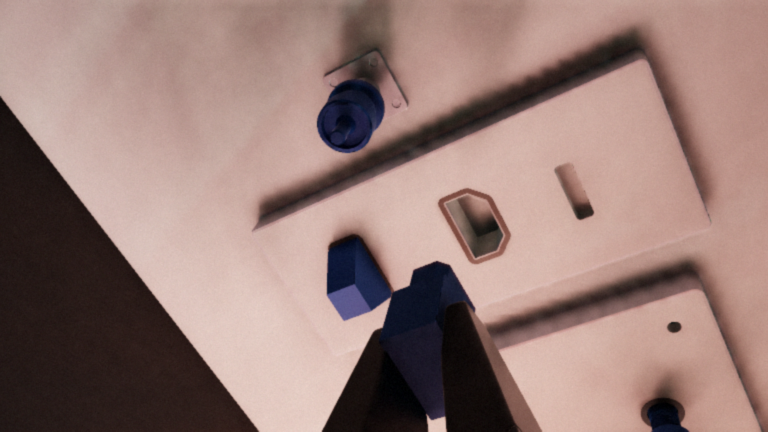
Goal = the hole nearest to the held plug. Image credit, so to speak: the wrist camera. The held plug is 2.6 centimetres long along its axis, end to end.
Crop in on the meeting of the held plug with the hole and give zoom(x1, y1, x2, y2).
zoom(330, 132, 630, 432)
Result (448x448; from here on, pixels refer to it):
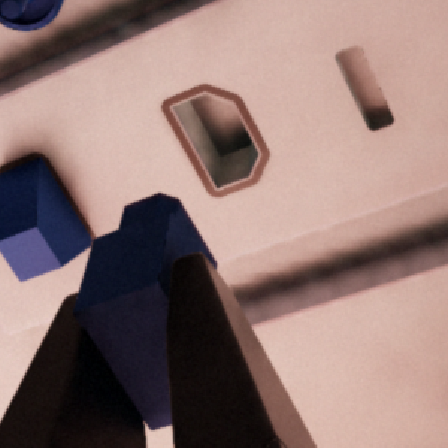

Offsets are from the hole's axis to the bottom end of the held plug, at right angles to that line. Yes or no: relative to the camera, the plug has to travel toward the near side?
No

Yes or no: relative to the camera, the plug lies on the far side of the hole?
No
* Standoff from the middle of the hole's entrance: 39 mm
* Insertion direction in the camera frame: [0.17, -0.46, 0.87]
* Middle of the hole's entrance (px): (220, 139)
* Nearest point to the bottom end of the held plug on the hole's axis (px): (207, 263)
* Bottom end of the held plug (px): (174, 240)

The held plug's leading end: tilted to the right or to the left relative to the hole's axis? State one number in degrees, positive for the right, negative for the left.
0

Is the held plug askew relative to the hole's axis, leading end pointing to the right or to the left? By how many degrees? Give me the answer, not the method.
0°
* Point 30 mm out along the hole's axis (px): (210, 230)

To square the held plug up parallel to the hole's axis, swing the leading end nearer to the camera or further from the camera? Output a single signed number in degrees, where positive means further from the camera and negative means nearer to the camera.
1
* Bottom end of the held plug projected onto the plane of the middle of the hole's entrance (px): (193, 119)
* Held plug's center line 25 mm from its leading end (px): (155, 354)

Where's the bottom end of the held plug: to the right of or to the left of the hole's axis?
Left

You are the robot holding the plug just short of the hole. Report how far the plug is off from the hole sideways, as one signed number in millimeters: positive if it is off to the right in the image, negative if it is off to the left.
-5 mm
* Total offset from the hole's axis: 6 mm
